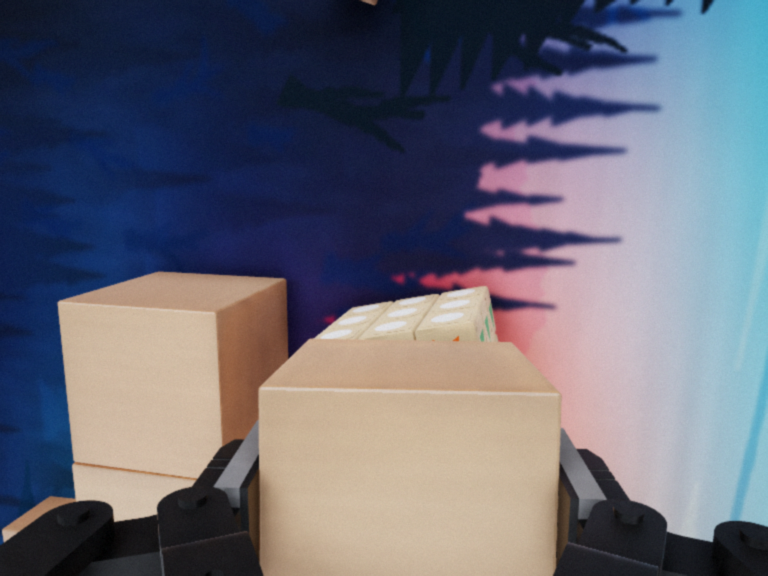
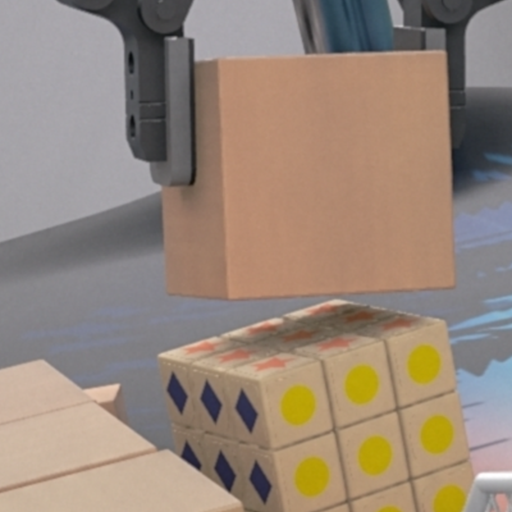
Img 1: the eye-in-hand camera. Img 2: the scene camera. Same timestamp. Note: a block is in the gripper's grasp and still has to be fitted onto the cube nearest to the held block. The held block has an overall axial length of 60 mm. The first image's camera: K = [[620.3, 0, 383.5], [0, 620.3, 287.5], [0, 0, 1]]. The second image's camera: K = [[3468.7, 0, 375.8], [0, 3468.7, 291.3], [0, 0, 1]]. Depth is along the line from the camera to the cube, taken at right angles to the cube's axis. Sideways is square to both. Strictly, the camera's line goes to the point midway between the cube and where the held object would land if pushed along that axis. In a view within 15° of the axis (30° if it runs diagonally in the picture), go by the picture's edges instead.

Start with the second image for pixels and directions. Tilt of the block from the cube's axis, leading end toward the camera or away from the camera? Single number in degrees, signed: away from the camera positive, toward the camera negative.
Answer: -10
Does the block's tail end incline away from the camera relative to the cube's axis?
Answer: Yes
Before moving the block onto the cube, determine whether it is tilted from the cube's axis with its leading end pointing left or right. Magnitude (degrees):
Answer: Left, 8°
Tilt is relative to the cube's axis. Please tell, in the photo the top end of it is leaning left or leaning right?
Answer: right
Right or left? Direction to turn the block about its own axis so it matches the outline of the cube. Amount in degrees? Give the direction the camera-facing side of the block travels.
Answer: Right, 12°
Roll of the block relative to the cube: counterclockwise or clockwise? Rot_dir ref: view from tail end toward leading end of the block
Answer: Clockwise
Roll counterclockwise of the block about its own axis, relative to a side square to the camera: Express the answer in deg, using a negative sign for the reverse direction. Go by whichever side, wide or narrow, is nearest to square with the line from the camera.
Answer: 17
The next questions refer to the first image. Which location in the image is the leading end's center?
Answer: (408, 440)
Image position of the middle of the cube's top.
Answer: (402, 420)
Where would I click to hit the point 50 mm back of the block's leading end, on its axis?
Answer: (407, 514)
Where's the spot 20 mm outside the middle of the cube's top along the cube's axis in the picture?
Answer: (387, 448)
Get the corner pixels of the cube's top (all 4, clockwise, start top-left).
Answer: (299, 348), (473, 321), (508, 495), (338, 508)
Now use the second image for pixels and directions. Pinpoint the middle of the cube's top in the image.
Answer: (299, 335)
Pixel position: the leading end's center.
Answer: (308, 292)
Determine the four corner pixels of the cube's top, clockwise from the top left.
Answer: (153, 353), (336, 296), (448, 317), (258, 378)
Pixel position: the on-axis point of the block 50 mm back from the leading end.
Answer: (299, 96)
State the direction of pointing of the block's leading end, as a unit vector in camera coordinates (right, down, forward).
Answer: [0.04, 1.00, 0.04]
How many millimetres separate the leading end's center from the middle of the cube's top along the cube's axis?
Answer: 11 mm
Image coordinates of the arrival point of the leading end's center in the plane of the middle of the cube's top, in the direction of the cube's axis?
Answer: (315, 332)
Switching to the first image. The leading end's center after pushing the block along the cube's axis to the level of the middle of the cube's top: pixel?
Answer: (415, 425)
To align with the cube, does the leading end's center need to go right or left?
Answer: Left
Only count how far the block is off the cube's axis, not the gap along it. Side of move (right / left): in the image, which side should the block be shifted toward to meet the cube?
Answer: Left
